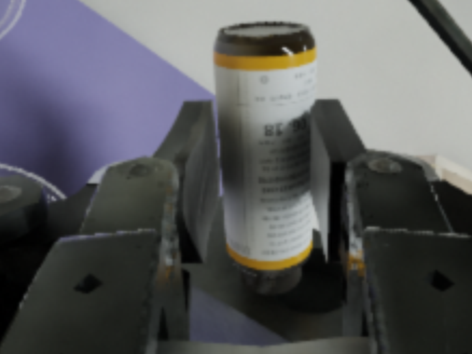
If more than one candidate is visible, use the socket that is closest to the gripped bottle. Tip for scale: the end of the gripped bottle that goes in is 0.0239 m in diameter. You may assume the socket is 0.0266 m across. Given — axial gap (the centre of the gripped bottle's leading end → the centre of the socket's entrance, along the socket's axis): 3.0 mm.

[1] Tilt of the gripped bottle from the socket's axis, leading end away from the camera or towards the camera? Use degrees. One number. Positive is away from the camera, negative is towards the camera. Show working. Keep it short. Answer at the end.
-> If it were straight, the gripped bottle would be seen about 45° from end-on
It's seen about 51° from end-on
Its tail end leans 51 - 45 = 6° away from the camera, so its leading end points towards the camera
=> -6

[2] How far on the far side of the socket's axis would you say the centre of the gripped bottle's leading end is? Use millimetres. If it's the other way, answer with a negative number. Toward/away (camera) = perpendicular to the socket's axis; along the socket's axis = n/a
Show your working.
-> Leading end at (269, 273), socket at (310, 277)
Gap along the axis ≈ 3.0 mm
Pushed straight in, it lands at (270, 280)
Its miss has a component of 3.8 px towards the camera
Scale that way ≈ 2.5 px/mm
Offset = 3.8 / 2.5 = 1.5 mm
=> -1.5
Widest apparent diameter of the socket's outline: 91 px
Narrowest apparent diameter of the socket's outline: 66 px
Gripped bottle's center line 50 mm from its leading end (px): (265, 111)
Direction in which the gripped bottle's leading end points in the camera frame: [0.04, 0.91, 0.41]
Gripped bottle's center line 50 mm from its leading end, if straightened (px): (265, 118)
